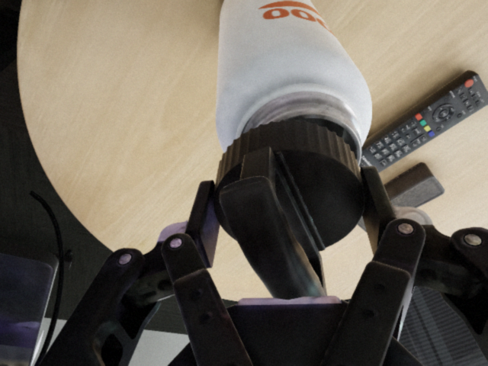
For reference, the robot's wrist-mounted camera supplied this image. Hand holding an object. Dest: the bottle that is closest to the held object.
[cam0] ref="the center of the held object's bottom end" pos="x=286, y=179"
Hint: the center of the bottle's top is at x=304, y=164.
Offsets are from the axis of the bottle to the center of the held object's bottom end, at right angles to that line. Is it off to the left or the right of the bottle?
left
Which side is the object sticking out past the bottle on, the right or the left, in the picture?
left
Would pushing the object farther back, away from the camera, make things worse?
Yes
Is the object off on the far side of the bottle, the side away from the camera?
Yes
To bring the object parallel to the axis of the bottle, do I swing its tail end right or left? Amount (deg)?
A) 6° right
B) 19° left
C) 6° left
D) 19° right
A
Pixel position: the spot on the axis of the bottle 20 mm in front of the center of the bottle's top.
x=311, y=191
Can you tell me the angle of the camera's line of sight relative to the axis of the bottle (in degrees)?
40
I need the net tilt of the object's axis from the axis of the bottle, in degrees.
6
